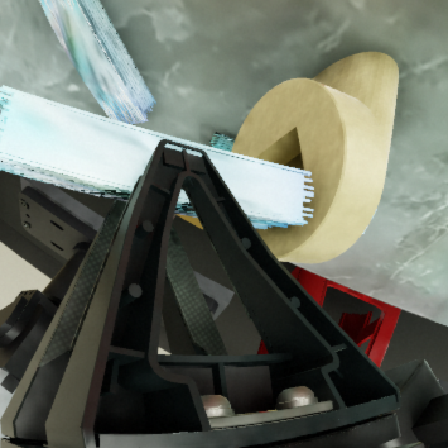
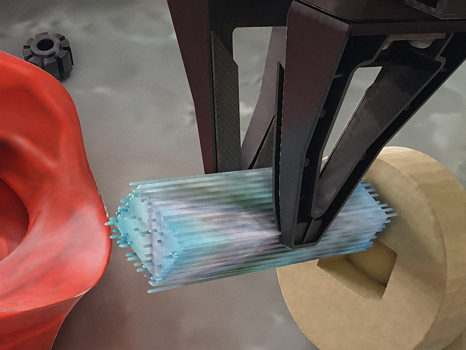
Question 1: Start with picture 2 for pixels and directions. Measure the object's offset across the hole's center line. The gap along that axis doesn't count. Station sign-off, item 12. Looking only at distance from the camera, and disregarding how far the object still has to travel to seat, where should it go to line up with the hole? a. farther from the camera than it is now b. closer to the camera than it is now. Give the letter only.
a
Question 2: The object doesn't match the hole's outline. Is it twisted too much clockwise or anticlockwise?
clockwise
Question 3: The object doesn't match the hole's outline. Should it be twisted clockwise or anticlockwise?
anticlockwise
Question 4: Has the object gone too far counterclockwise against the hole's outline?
No
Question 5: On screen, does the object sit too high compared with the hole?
Yes
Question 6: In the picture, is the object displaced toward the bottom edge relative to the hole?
No
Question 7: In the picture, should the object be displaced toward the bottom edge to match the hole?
Yes
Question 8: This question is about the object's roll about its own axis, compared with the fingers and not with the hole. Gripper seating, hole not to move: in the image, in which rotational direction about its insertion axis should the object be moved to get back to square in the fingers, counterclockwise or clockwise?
Counterclockwise
